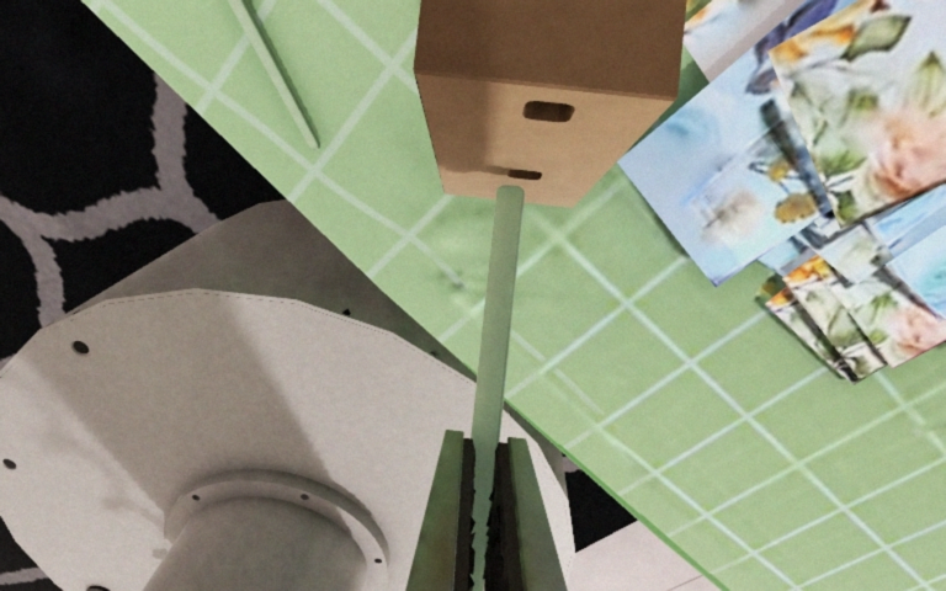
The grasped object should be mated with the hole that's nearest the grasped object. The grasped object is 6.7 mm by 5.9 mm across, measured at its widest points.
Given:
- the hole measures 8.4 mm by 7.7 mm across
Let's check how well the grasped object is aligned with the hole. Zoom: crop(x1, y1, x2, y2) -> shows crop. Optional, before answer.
crop(410, 150, 580, 320)
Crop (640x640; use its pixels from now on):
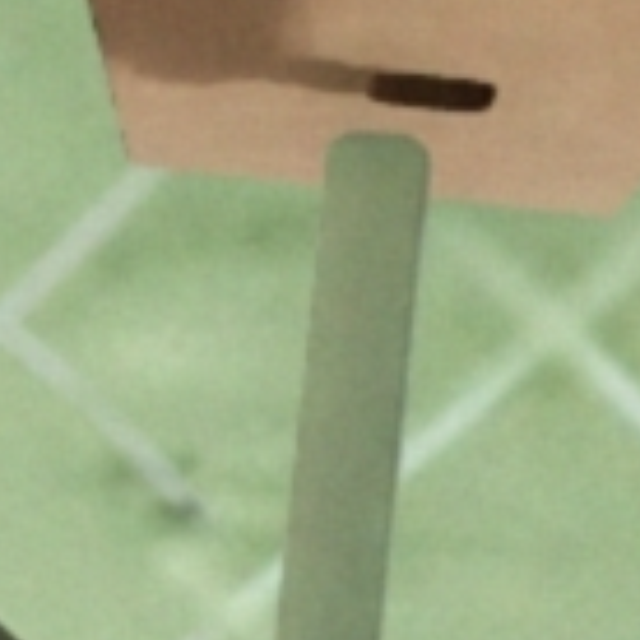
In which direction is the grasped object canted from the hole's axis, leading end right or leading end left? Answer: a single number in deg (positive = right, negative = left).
0
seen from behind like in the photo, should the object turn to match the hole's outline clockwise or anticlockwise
clockwise
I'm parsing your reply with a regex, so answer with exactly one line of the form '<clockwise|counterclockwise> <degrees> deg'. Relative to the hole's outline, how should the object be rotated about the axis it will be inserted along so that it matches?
clockwise 9 deg
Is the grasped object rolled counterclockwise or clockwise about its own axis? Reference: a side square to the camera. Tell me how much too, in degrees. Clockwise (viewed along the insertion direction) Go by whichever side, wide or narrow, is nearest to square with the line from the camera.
Counterclockwise, 6 deg
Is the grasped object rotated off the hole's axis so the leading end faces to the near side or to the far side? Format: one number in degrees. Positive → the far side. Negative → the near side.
+11
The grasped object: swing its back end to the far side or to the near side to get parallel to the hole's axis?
Far side
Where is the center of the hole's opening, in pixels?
[430, 92]
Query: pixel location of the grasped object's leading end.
[380, 147]
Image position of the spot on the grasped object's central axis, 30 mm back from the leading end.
[334, 594]
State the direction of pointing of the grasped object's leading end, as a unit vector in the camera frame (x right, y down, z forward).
[0.11, -0.97, 0.22]
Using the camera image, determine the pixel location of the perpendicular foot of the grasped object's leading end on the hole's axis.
[423, 158]
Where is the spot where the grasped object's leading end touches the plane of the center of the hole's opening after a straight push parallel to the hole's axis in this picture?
[388, 81]
